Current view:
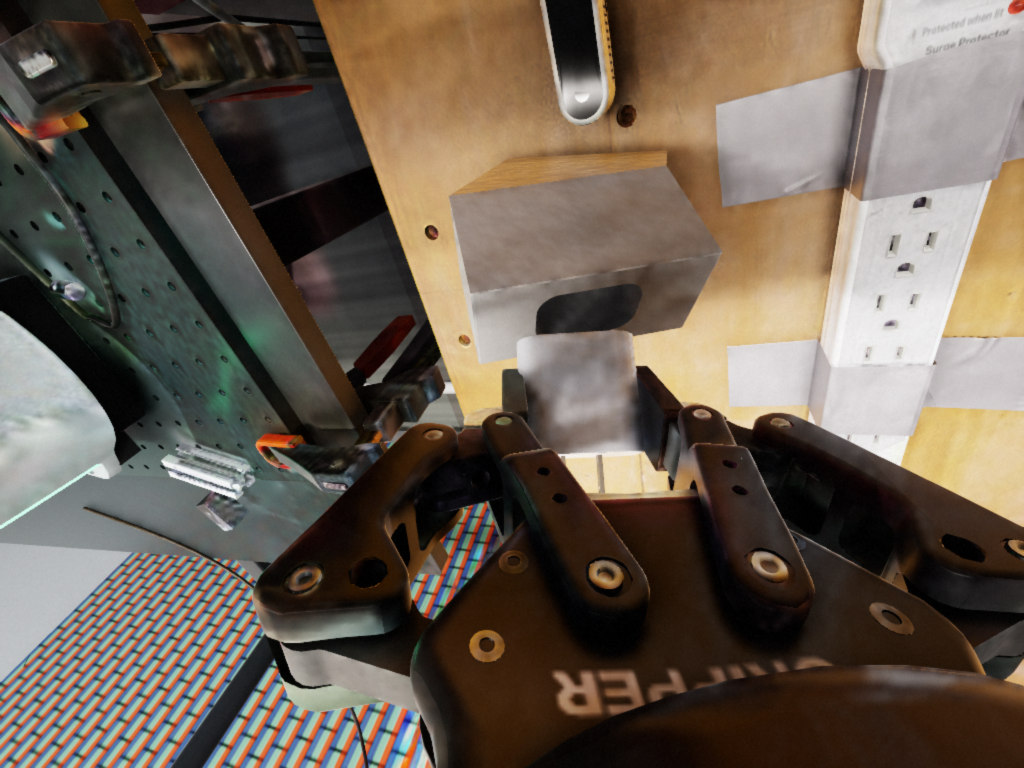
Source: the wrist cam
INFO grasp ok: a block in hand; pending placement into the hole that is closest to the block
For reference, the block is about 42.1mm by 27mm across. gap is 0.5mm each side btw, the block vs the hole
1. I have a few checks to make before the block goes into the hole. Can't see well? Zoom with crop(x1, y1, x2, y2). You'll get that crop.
crop(440, 230, 730, 520)
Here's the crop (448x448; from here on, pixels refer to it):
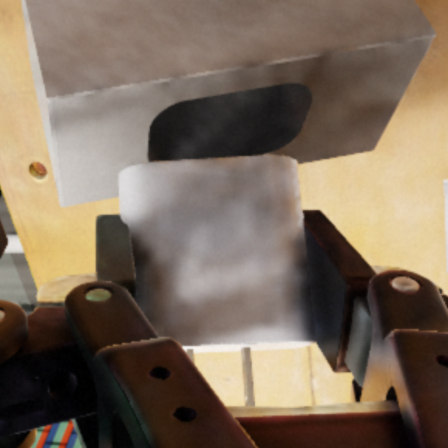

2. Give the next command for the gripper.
Tilt the block's tail end 15.1° right and 13.6° toward the camera, pivoting on its leading end. Roll it 6.5° clockwise, as seen from its tail end. Shift the block 0.009 m right and 0.007 m away from the camera. Then slide it straight in.

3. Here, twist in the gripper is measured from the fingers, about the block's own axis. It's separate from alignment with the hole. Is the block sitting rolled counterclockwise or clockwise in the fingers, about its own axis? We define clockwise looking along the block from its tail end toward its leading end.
Counterclockwise

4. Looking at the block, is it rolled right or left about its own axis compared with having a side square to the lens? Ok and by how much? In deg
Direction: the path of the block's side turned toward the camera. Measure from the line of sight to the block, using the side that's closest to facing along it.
Right, 4.5°
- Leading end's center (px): x=205, y=176
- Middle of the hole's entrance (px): x=228, y=129
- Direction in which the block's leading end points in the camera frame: [-0.03, -0.97, 0.22]
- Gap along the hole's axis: 0.016 m
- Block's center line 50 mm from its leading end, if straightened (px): x=273, y=369
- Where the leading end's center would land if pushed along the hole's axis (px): x=188, y=127
